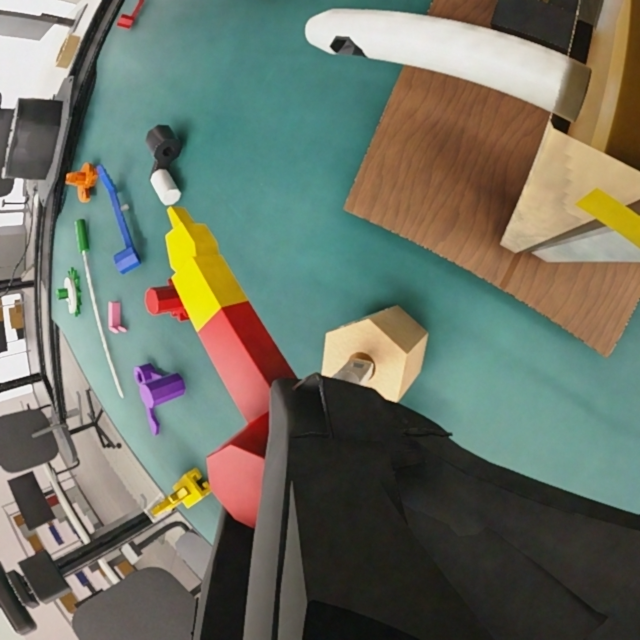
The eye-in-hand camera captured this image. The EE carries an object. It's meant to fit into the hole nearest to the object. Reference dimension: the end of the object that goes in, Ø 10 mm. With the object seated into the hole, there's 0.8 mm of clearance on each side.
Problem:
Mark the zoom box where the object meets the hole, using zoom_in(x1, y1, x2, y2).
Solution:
zoom_in(330, 330, 430, 430)
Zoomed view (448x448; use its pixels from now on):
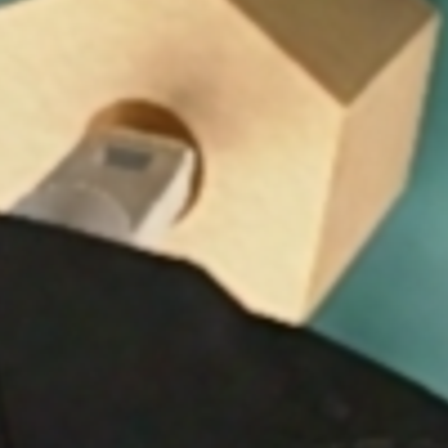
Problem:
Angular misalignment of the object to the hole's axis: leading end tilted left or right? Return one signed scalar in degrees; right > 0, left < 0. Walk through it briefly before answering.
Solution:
Leading end at (151, 147)
10 mm back along its center line: (118, 188)
If it were straight, that would be at (99, 184)
The difference has a component of 18.5 px right
At about 12.36 px/mm, that's 18.5 / 12.36 = 1.5 mm
Its tail end leans asin(1.5 / 10) = 9° that way, so its leading end points left
Final answer: -9
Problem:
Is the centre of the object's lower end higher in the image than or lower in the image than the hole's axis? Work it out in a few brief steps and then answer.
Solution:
Leading end at (151, 147), hole at (139, 165)
Gap along the axis ≈ 1.4 mm
Pushed straight in, it lands at (158, 142)
Its miss has a component of 25.7 px up in the image
Scale that way ≈ 11.48 px/mm
Offset = 25.7 / 11.48 = 2.2 mm
Final answer: Higher
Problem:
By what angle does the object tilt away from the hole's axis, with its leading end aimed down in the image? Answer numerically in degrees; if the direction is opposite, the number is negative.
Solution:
0
